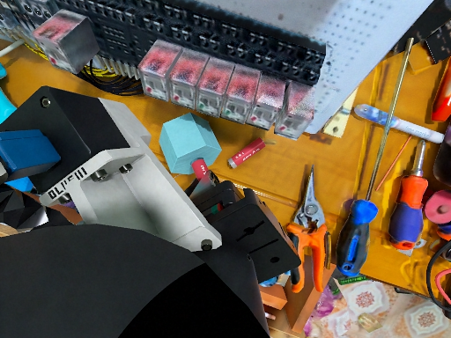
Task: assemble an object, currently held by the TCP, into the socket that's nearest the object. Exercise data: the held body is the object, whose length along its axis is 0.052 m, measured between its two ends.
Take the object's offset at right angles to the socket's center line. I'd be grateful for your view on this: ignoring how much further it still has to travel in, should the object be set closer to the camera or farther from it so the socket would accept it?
farther
